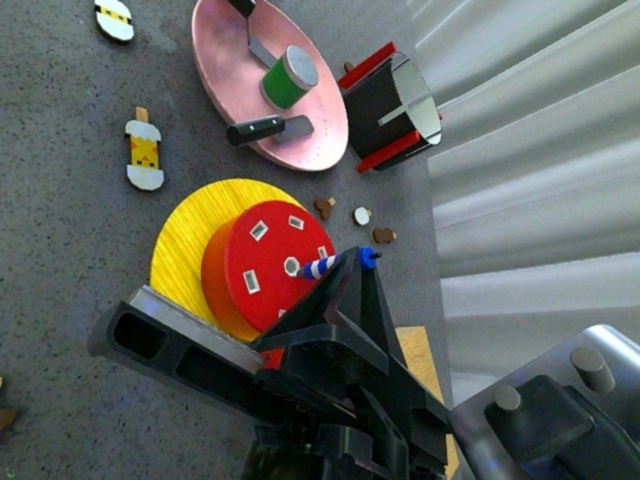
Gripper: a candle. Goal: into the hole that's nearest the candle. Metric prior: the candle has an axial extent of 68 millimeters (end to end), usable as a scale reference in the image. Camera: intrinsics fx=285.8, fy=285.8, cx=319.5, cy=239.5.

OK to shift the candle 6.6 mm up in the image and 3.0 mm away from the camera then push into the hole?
Yes. It's already straight, so go ahead.

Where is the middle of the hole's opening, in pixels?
(292, 266)

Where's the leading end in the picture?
(299, 274)

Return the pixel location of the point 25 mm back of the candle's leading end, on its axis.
(324, 268)

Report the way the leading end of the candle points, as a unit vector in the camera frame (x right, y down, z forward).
[-0.70, 0.24, 0.68]

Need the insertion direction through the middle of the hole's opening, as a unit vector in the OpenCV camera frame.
[-0.69, 0.25, 0.68]

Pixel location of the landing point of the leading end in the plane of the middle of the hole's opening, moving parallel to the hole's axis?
(291, 276)
